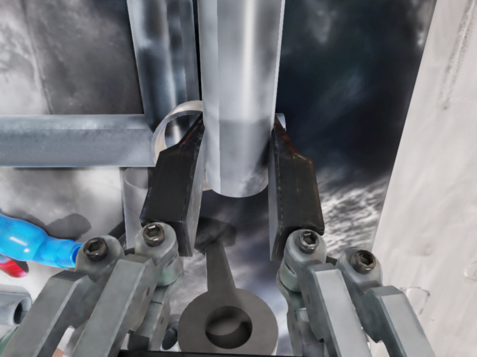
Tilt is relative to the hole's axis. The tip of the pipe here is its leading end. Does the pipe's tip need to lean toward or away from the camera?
It needs to lean toward the camera.
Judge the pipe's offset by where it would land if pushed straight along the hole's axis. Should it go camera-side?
No.
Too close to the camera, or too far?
Too close.
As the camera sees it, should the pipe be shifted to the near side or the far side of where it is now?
the far side
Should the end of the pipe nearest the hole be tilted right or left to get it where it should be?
left
